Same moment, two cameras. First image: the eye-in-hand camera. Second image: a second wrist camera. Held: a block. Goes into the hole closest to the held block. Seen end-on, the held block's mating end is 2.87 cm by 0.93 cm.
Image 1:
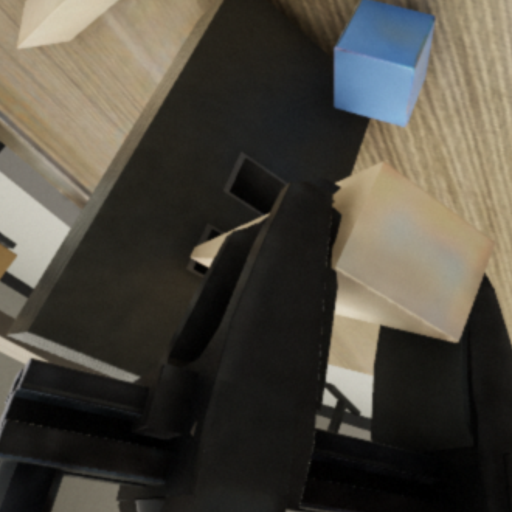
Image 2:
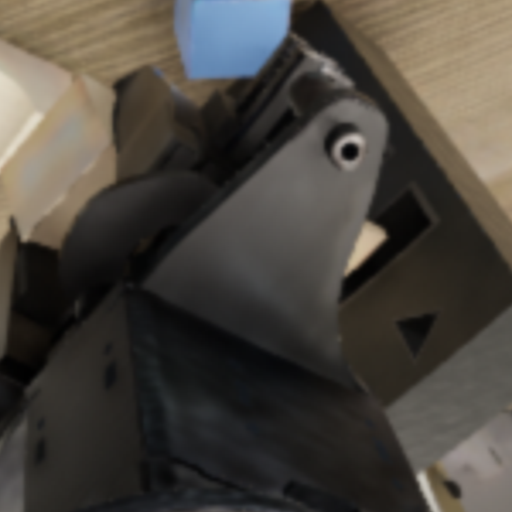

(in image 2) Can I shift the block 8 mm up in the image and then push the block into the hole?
No. Tilt the block's tail end 6.9° up in the image and 5.0° away from the camera, pivoting on its leading end. Then make that move, and slide it straight in.
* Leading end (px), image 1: (231, 273)
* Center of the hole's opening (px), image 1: (246, 272)
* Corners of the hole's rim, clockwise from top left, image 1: (212, 228), (292, 276), (278, 315), (193, 269)
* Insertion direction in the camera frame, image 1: [-0.62, 0.20, 0.76]
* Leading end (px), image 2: (346, 270)
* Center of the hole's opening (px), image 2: (372, 249)
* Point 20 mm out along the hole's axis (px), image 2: (323, 220)
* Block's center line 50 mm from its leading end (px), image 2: (203, 220)
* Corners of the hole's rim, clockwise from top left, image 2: (315, 271), (409, 187), (432, 224), (333, 310)
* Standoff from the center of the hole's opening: 5 mm
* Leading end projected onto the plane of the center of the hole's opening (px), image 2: (358, 277)
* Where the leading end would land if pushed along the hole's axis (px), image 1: (224, 275)
